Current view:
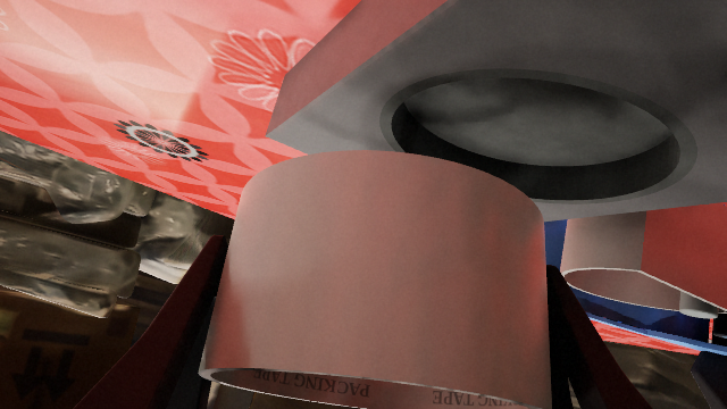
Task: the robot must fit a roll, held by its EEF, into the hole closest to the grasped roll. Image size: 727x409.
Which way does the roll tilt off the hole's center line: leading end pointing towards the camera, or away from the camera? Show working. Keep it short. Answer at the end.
If it were straight, the roll would be seen about 77° from end-on
It's seen about 67° from end-on
Its rear end leans 77 - 67 = 10° towards the camera, so its leading end points away from the camera
=> away

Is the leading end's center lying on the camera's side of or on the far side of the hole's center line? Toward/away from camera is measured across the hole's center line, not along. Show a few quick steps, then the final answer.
Leading end at (388, 228), hole at (522, 151)
Gap along the axis ≈ 38.1 mm
Pushed straight in, it lands at (417, 108)
Its miss has a component of 24.6 px towards the camera
Scale that way ≈ 1.41 px/mm
Offset = 24.6 / 1.41 = 17.4 mm
=> camera's side

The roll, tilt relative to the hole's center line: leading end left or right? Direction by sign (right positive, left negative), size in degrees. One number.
-9

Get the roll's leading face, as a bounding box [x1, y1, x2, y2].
[240, 150, 544, 275]

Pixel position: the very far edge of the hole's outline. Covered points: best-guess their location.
(502, 193)

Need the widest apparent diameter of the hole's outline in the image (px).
290 px

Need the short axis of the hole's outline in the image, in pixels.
118 px

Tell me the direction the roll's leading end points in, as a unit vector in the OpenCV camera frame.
[0.11, -0.90, 0.43]

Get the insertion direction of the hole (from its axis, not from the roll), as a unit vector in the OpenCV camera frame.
[0.24, -0.93, 0.26]

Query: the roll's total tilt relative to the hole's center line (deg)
12 degrees
